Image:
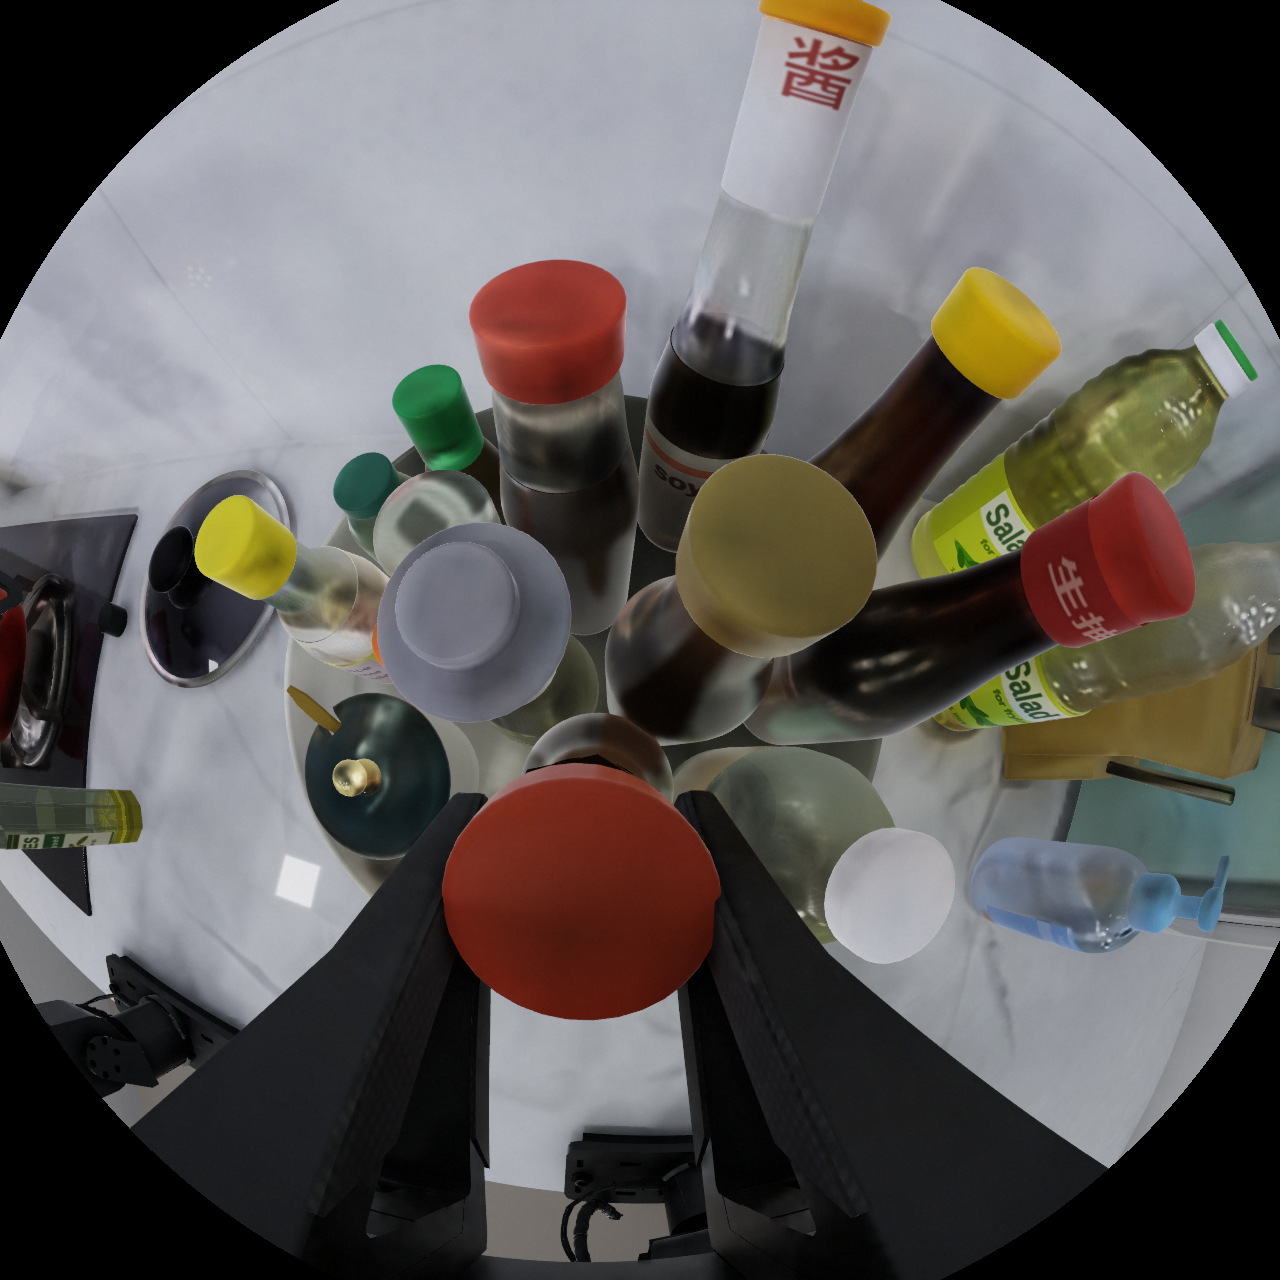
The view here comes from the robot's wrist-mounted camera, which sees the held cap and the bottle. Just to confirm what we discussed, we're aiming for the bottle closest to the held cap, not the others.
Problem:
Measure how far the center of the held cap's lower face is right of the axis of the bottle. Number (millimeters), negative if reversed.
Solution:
0

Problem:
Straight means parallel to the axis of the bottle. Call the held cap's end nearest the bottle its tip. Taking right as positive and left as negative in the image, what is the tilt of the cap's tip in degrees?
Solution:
-4°

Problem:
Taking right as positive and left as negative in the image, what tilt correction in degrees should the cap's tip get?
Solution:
4°
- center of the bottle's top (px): (583,845)
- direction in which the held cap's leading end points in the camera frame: [-0.13, 0.11, 0.99]
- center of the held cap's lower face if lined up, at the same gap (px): (582,848)
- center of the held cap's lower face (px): (581,871)

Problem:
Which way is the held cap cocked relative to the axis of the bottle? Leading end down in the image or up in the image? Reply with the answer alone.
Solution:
up

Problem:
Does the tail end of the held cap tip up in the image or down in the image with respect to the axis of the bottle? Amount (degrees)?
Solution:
7° down
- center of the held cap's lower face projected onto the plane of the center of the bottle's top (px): (582,868)

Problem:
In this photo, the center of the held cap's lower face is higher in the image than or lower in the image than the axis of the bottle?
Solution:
lower

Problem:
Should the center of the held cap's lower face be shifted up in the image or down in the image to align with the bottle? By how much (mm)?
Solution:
3 mm up
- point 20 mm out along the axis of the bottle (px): (572,885)

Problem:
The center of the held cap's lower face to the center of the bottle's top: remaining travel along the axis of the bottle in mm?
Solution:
Hard to tell when looking along the axis: roughly 0 to 9 mm. A side view would help.

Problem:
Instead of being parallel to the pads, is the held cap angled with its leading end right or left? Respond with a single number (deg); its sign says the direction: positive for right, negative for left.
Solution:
-1
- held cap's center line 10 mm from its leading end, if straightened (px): (576,892)
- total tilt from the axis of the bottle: 8°
